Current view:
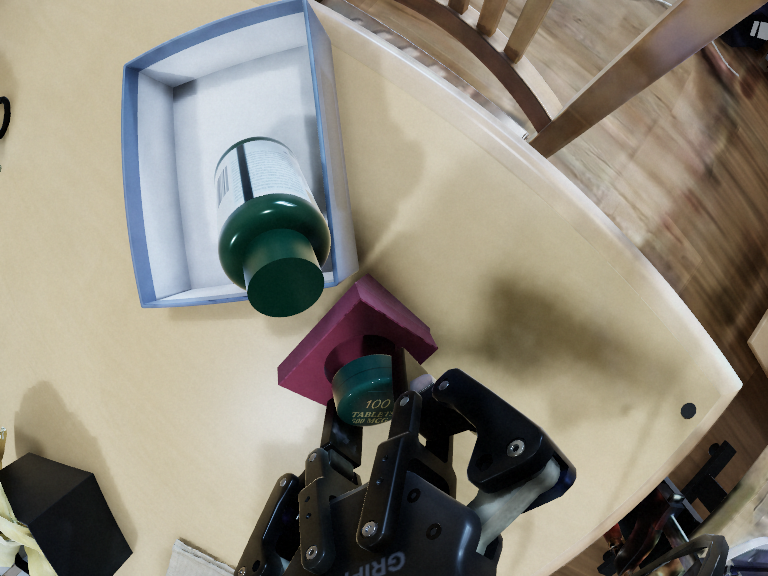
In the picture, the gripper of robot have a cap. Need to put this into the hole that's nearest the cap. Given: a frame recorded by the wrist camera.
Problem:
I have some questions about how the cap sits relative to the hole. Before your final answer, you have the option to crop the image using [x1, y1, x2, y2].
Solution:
[270, 300, 430, 460]
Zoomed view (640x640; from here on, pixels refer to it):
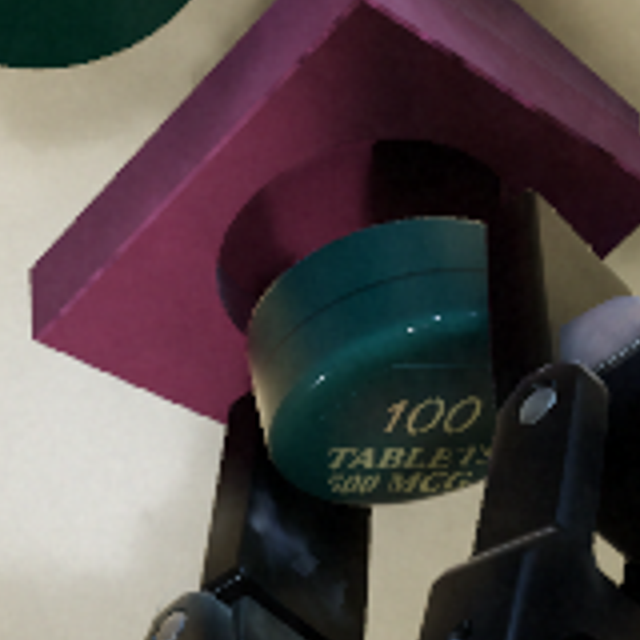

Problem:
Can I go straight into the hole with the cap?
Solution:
Not yet. Tilt the cap's back end 7.7° closer to the camera, pivoting on its leading end. Then slide it straight in.
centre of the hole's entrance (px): (371, 261)
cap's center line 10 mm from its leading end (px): (413, 376)
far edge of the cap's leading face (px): (417, 394)
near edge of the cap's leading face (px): (366, 224)
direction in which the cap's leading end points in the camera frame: [-0.28, -0.62, 0.74]
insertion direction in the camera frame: [-0.24, -0.52, 0.82]
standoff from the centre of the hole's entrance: 11 mm
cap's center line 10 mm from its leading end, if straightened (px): (410, 370)
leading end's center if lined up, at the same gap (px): (388, 318)
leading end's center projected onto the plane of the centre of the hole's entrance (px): (376, 258)
